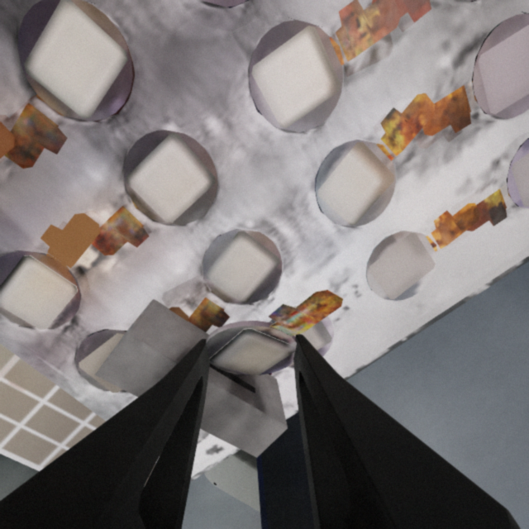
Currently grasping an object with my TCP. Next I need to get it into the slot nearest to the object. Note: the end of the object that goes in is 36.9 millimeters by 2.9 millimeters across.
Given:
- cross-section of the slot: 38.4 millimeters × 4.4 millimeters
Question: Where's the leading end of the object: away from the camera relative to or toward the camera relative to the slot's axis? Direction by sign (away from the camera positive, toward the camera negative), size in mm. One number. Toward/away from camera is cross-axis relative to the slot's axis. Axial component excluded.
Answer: 0.0
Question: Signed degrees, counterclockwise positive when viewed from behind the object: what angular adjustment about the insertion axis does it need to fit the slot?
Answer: -11
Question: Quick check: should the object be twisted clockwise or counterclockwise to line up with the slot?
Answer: clockwise
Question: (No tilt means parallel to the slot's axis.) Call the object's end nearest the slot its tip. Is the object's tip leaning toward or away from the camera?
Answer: It's leaning away from the camera.
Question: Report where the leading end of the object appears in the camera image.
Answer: (228, 369)
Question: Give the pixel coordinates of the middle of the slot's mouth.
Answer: (225, 373)
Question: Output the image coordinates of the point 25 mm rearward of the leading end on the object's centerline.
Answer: (256, 348)
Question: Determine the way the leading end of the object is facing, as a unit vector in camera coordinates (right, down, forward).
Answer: [-0.58, 0.60, 0.55]
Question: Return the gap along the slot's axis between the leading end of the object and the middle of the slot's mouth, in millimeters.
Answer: 2.2 mm
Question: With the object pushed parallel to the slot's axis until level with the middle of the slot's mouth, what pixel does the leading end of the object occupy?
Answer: (225, 372)
